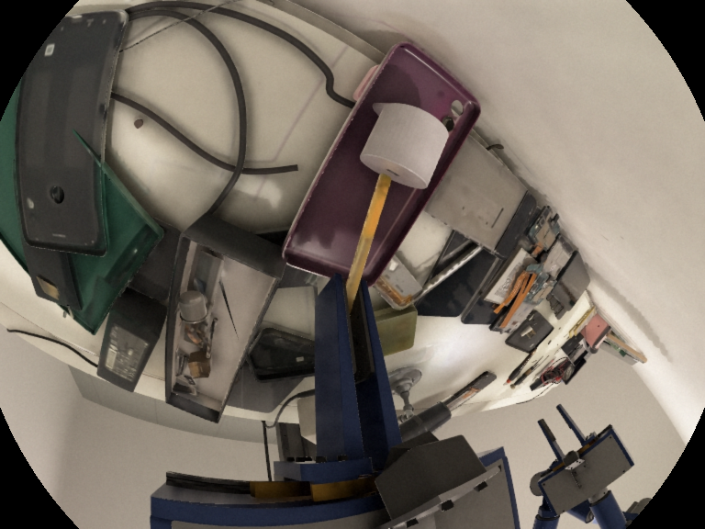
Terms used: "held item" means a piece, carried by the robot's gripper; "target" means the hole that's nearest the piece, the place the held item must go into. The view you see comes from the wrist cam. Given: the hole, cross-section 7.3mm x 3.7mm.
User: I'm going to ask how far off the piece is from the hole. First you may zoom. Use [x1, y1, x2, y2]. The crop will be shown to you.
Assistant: [320, 150, 420, 250]
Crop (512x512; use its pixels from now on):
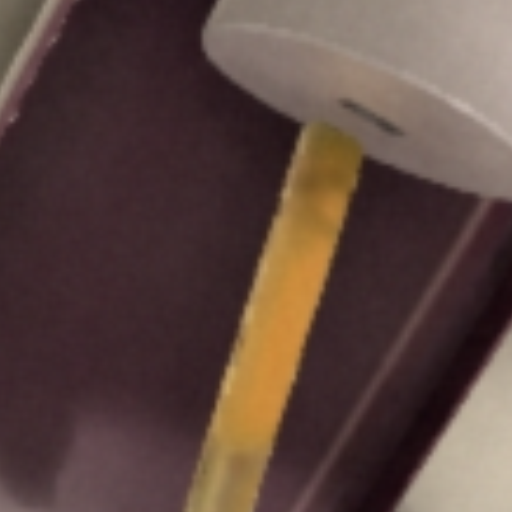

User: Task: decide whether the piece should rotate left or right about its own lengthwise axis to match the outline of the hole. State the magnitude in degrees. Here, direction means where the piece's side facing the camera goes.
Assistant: Can't tell exactly from this view: probably between 8° left and 27° right. I'd look again from closer, or from another side.

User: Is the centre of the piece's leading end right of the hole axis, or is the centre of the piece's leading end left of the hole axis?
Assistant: left

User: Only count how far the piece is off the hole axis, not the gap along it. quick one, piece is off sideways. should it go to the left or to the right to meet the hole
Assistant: to the right

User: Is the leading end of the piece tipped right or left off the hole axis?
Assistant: left

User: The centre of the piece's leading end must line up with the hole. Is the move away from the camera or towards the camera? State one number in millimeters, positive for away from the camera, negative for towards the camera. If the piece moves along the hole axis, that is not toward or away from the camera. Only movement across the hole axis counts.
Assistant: -5.7
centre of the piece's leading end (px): [335, 130]
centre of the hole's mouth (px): [372, 117]
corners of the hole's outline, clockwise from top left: [334, 100], [353, 100], [409, 135], [390, 133]
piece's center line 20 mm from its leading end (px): [280, 309]
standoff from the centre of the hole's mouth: 1.5 mm
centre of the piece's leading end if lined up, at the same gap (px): [366, 131]
